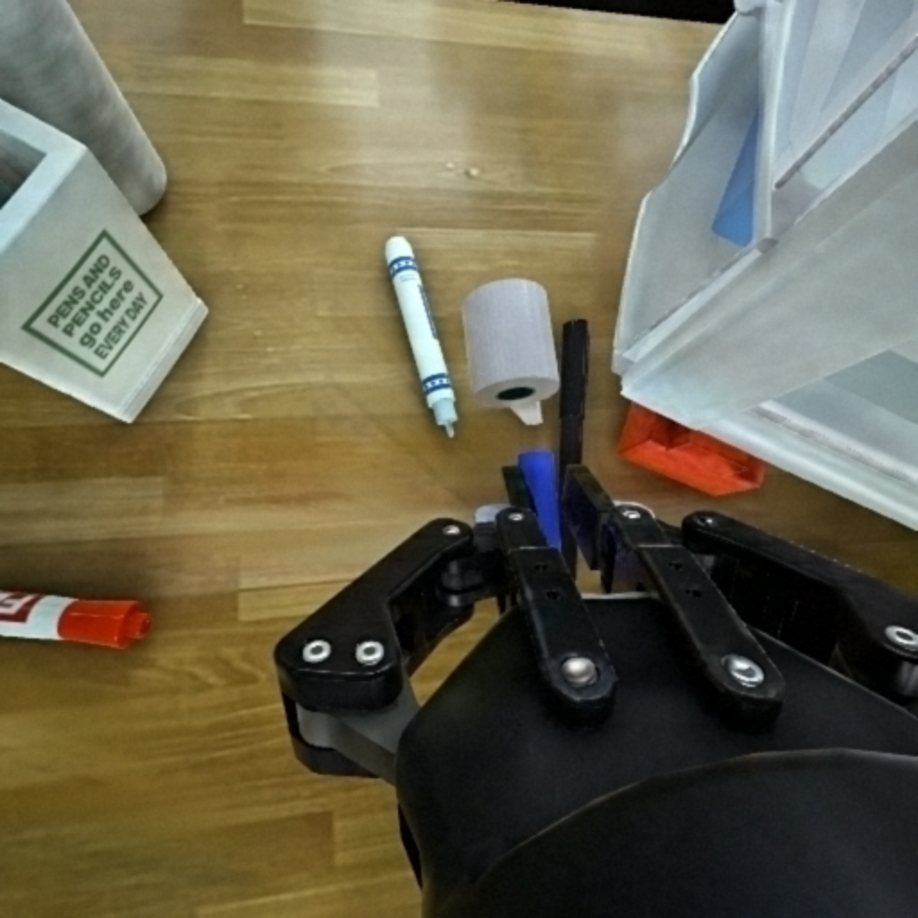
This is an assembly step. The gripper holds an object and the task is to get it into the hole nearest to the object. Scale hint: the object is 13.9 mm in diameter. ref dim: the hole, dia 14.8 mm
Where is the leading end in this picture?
(535, 454)
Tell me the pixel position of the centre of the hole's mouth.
(515, 393)
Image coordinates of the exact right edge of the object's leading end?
(553, 453)
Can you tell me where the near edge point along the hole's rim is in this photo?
(514, 388)
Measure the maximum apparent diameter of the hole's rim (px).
36 px
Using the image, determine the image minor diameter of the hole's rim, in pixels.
11 px
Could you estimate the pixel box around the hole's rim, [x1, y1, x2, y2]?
[497, 387, 533, 399]
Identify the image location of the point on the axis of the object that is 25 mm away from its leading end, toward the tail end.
(540, 519)
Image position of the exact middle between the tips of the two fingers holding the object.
(538, 487)
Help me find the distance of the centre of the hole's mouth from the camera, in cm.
19.0 cm
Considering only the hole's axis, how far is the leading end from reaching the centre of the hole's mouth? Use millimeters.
27 mm
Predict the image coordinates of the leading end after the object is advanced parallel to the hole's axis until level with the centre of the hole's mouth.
(525, 387)
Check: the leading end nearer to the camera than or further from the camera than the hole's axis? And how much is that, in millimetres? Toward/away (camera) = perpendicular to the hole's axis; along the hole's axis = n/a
Can't tell exactly from this view: somewhere between 15 mm nearer and 4 mm nearer. I'd look again from closer, or from another side.
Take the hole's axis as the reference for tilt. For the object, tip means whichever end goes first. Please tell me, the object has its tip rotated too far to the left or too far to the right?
Too far to the right.
